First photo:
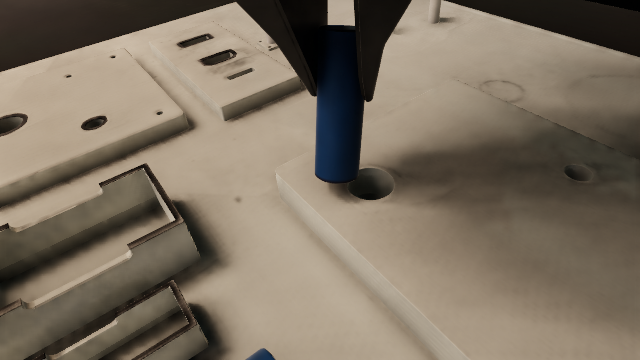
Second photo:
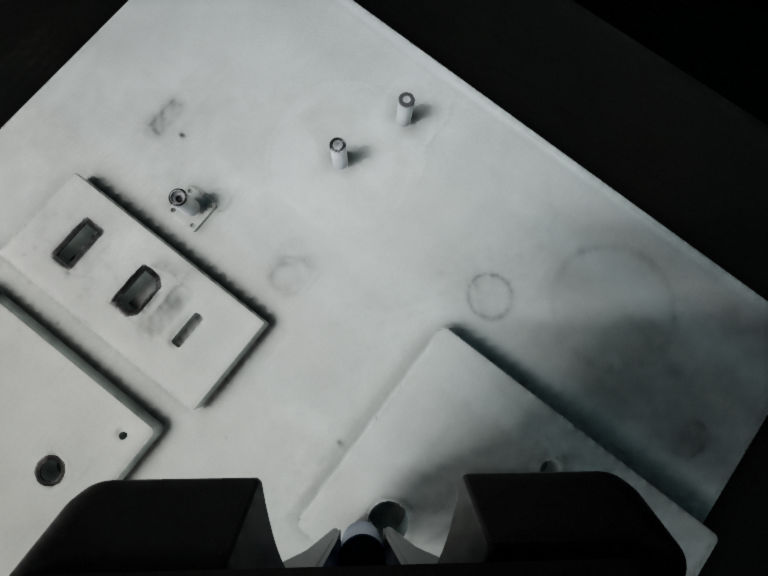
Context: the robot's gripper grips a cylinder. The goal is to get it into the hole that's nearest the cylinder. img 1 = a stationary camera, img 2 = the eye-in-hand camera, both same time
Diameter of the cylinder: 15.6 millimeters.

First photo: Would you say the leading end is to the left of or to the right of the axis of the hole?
left
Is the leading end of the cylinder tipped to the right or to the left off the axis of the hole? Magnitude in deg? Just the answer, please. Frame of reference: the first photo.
left, 5 degrees
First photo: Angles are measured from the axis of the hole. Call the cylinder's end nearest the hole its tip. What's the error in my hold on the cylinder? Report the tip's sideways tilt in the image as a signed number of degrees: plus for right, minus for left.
-5°
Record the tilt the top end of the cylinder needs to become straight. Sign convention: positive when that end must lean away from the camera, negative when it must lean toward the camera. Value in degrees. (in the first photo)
-16°
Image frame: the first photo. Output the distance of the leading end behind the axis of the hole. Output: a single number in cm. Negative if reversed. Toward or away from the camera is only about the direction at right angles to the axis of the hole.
-0.20
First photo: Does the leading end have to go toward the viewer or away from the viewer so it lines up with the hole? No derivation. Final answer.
away
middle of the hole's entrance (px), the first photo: (370, 183)
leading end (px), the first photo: (336, 174)
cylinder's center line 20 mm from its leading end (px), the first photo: (339, 120)
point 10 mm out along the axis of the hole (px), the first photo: (370, 162)
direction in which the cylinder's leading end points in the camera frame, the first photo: [-0.03, 0.90, 0.44]
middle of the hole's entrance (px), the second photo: (387, 523)
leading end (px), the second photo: (360, 542)
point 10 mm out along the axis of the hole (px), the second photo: (389, 533)
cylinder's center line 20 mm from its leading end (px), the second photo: (361, 549)
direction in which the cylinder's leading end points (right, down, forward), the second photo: [-0.06, 0.42, 0.91]
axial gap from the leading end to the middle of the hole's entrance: 0.63 cm
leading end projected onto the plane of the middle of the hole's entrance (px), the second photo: (361, 535)
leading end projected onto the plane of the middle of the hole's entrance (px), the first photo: (337, 187)
